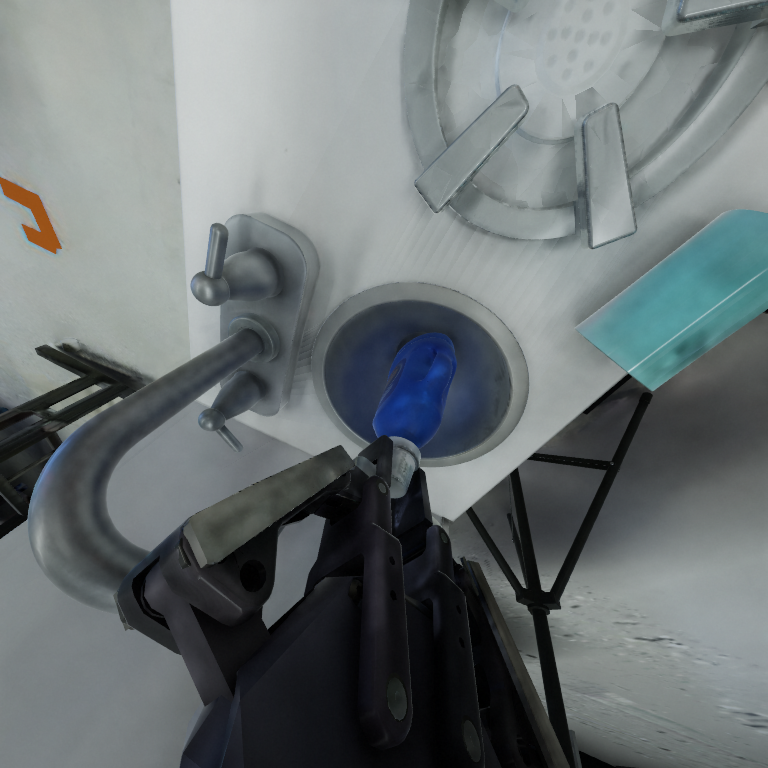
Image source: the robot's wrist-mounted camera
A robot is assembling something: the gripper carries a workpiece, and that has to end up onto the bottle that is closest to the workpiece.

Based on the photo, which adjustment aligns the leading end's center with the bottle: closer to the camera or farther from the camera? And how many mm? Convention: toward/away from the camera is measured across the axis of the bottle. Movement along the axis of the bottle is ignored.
farther, 3 mm
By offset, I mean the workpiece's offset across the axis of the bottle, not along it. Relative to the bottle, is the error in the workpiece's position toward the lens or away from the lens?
Toward the lens
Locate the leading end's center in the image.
(399, 451)
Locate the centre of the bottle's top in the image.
(403, 440)
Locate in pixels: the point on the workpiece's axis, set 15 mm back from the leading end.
(392, 472)
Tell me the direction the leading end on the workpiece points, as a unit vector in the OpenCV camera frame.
[0.28, -0.55, 0.79]
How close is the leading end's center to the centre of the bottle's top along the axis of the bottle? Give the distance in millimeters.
12 mm
